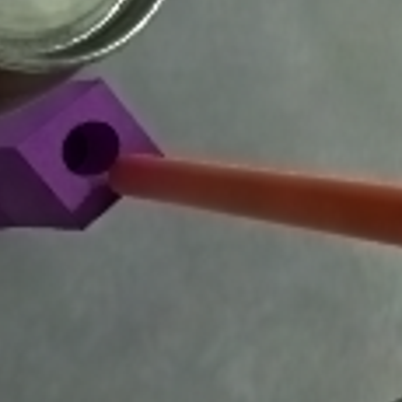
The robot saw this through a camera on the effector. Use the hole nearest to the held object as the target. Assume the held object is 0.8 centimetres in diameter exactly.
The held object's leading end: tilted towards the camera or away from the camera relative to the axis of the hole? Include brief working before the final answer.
Leading end at [129, 174]
50 mm back along its center line: [234, 190]
If it were straight, that would be at [261, 174]
The difference has a component of 25.0 px towards the camera
At about 5.72 px/mm, that's 25.0 / 5.72 = 4.4 mm
Its rear end leans asin(4.4 / 50) = 5° that way, so its leading end points away from the camera
=> Away

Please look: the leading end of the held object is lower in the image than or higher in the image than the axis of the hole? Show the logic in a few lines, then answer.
Leading end at [129, 174], hole at [91, 148]
Gap along the axis ≈ 4.0 mm
Pushed straight in, it lands at [120, 174]
Its miss has a component of 26.6 px down in the image
Scale that way ≈ 5.33 px/mm
Offset = 26.6 / 5.33 = 5.0 mm
=> Lower

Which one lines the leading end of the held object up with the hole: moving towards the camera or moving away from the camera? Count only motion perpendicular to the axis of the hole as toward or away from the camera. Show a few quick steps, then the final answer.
Leading end at [129, 174], hole at [91, 148]
Gap along the axis ≈ 4.0 mm
Pushed straight in, it lands at [120, 174]
Its miss has a component of 31.6 px away from the camera
Scale that way ≈ 5.4 px/mm
Offset = 31.6 / 5.4 = 5.9 mm
=> Towards

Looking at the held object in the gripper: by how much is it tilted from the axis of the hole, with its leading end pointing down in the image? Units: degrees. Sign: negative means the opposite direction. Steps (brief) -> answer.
Leading end at [129, 174]
50 mm back along its center line: [234, 190]
If it were straight, that would be at [261, 174]
The difference has a component of 15.9 px down in the image
At about 6.12 px/mm, that's 15.9 / 6.12 = 2.6 mm
Its rear end leans asin(2.6 / 50) = 3° that way, so its leading end points up in the image
=> -3

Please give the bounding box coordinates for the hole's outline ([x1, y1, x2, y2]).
[61, 120, 120, 177]

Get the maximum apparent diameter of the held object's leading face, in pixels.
46

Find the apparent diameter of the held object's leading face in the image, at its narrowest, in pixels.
40

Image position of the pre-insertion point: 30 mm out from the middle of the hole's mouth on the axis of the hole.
[163, 146]

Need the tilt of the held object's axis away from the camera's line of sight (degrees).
19

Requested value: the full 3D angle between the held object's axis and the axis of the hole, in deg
6
